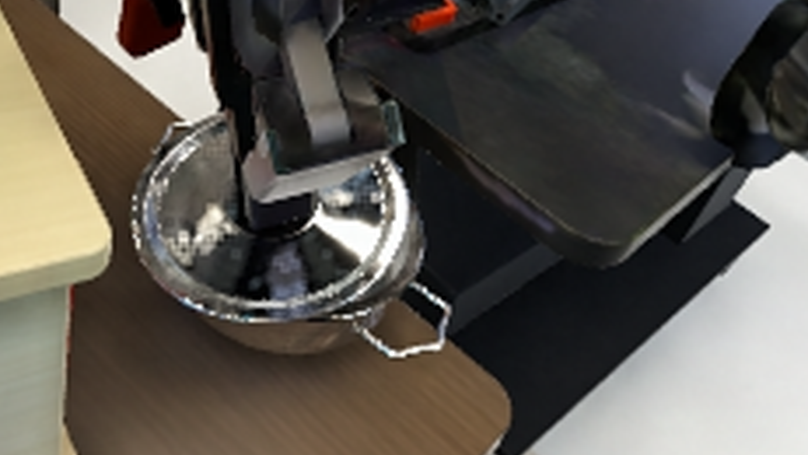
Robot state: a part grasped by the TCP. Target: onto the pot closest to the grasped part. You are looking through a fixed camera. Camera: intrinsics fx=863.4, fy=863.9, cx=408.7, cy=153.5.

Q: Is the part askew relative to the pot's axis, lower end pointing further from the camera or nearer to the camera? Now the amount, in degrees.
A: Further, 11 degrees

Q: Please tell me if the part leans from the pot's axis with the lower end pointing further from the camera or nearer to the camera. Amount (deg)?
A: Further, 11 degrees

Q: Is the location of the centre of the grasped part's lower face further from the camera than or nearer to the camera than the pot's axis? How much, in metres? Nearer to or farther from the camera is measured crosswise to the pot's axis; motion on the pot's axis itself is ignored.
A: Nearer, 0.0143 m

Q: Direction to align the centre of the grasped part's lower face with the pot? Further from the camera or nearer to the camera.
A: Further

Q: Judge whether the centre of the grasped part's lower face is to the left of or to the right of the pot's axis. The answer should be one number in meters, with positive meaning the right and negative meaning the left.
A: -0.0102

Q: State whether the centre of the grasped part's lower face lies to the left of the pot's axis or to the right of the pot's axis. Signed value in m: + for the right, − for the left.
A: -0.0102

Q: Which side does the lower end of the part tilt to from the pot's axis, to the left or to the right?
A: Right

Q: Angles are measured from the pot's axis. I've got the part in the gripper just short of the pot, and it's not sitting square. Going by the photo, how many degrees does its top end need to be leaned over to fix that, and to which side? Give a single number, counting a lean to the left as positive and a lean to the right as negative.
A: -10°

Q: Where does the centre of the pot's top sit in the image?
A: x=299, y=215

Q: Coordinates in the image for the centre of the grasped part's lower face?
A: x=272, y=205

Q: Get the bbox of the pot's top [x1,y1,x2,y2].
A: [163, 131, 425, 319]

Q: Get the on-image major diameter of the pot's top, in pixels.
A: 266 px

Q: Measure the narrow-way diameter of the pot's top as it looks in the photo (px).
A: 181 px

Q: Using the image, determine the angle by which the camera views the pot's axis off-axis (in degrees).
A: 47 degrees

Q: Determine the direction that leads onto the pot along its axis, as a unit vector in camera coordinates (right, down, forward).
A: [-0.27, 0.75, 0.60]

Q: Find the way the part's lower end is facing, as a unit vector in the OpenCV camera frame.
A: [-0.08, 0.66, 0.75]

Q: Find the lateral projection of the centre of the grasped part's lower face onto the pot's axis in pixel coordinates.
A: x=306, y=186
